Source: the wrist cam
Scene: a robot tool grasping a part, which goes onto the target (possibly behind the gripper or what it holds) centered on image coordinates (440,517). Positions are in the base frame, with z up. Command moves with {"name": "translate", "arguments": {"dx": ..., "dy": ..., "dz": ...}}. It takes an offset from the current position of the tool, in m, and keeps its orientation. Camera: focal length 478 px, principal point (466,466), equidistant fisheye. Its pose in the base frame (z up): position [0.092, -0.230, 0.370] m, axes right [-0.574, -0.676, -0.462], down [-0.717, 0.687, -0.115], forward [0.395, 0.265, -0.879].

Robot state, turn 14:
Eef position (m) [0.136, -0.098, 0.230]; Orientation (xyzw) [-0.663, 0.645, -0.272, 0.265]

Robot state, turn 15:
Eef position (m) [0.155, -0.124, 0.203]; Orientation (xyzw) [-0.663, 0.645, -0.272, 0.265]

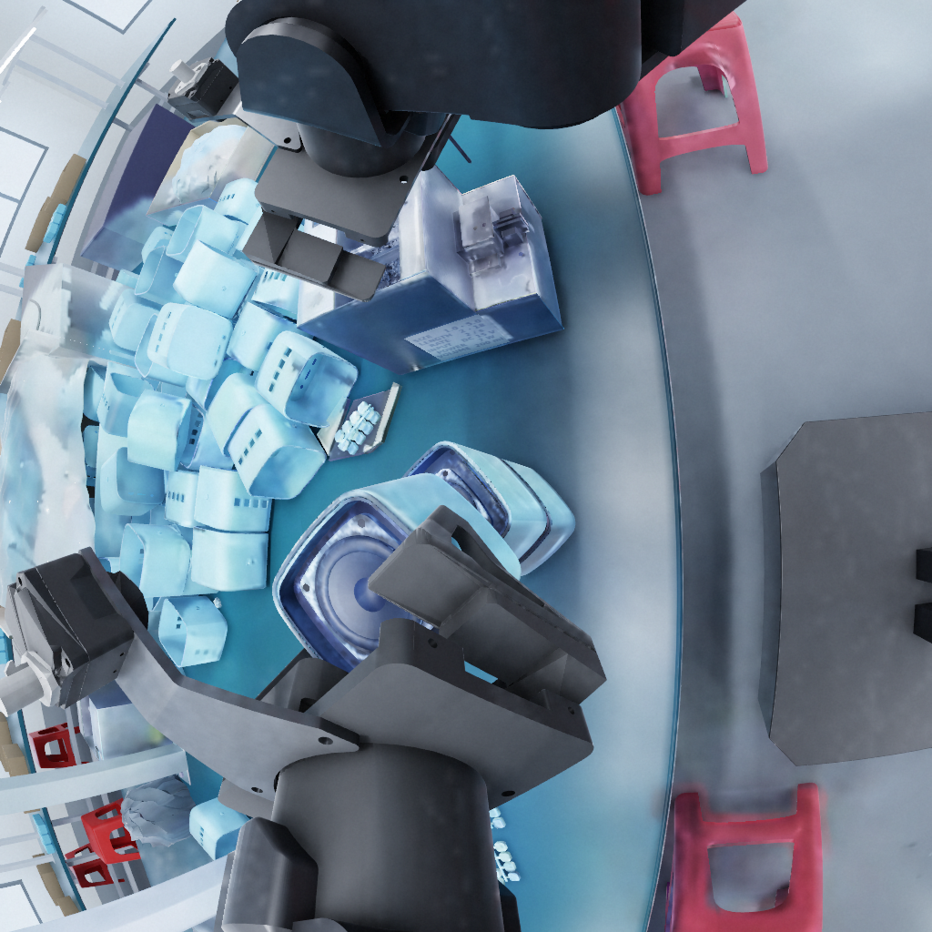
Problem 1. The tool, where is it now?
[0.155, -0.124, 0.203]
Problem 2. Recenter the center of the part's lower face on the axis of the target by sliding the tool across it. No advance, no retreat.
{"name": "translate", "arguments": {"dx": 0.032, "dy": 0.000, "dz": 0.000}}
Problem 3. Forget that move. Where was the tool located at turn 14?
[0.136, -0.098, 0.230]
